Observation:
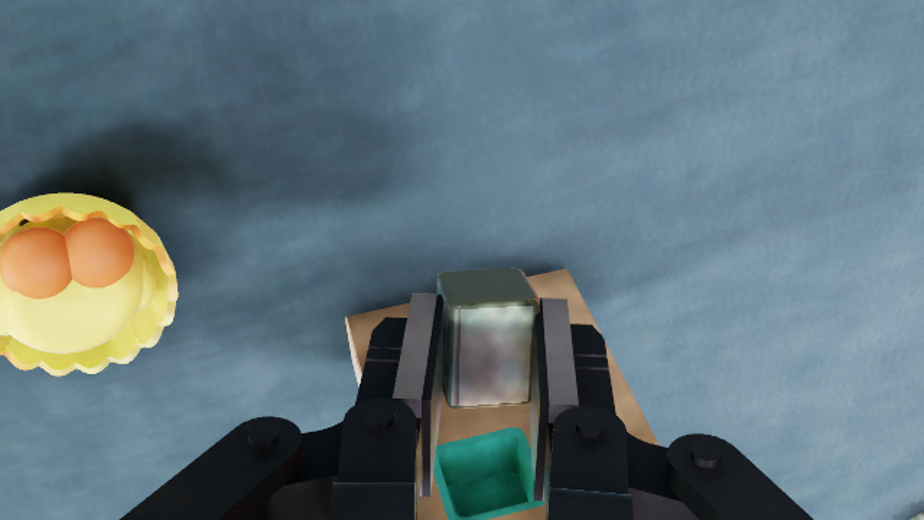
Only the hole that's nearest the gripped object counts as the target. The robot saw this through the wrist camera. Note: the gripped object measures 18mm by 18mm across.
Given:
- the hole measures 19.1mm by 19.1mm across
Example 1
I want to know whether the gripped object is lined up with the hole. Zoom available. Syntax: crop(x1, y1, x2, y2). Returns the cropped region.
crop(370, 140, 750, 520)
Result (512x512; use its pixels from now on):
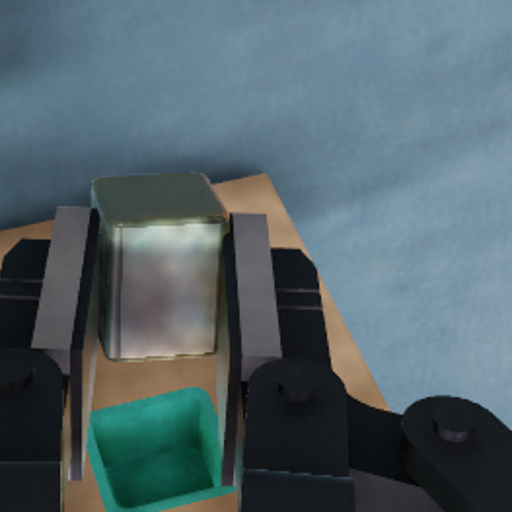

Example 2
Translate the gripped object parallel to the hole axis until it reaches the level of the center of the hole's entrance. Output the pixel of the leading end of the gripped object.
(160, 448)

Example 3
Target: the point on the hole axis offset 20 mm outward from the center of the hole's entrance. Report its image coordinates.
(154, 372)

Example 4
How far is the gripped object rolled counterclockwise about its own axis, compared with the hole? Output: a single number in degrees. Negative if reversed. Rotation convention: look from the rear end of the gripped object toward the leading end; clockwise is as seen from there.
-5

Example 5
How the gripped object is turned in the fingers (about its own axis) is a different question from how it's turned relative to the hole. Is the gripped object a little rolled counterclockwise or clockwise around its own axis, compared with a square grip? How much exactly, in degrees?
12° counterclockwise

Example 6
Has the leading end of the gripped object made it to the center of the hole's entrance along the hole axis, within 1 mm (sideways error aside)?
no

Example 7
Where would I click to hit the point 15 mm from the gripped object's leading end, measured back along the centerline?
(157, 243)

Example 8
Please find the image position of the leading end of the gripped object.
(154, 333)

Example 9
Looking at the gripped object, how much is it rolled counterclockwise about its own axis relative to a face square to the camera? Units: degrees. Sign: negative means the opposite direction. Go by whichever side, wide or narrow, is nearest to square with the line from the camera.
12

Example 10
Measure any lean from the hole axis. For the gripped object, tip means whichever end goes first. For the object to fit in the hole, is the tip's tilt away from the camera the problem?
No

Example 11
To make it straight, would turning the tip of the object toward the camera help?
No

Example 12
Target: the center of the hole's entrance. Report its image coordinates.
(159, 451)

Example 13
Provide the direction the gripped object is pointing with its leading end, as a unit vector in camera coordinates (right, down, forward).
[-0.02, 0.93, 0.36]

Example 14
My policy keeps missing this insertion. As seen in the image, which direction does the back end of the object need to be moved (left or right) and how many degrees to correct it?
Left, 4 degrees

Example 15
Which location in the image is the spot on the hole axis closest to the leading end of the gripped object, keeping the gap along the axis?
(152, 335)
